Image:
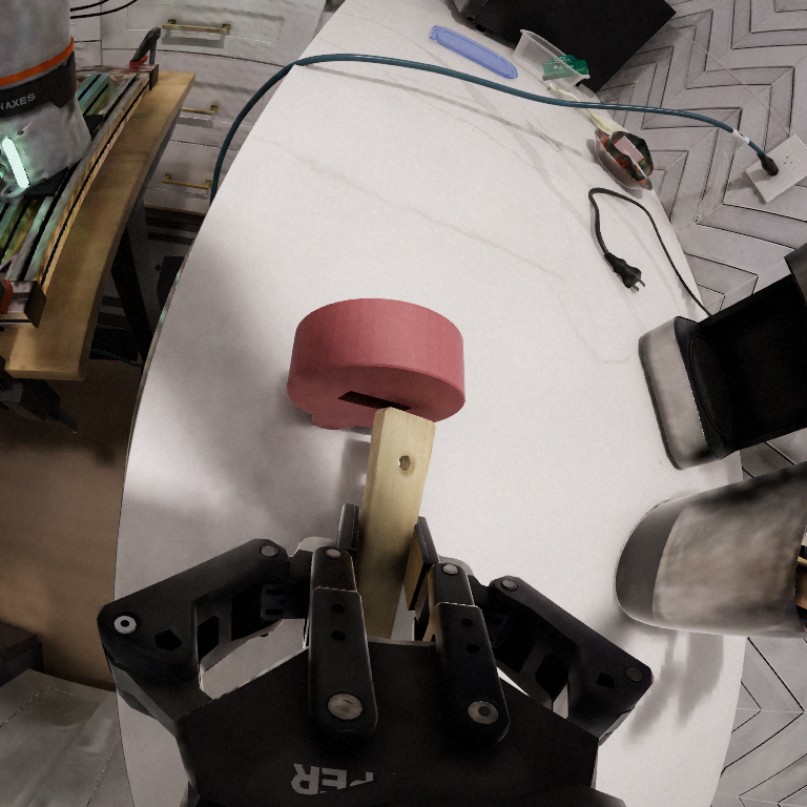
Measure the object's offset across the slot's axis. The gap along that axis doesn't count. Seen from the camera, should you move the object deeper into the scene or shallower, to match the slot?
Shallower
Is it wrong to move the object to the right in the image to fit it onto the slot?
Yes
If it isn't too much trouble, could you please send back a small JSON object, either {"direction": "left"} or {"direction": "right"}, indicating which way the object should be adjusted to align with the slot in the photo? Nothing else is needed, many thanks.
{"direction": "left"}
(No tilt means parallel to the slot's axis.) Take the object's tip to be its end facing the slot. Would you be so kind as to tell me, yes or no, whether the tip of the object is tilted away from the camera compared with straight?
No
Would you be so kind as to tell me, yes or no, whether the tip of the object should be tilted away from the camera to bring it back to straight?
Yes
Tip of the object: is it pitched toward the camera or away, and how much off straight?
Toward, 4.0°
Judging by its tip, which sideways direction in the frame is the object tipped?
Right
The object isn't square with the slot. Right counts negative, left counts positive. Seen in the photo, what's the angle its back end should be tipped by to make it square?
-6.9°
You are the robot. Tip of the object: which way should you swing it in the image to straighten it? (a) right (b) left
b
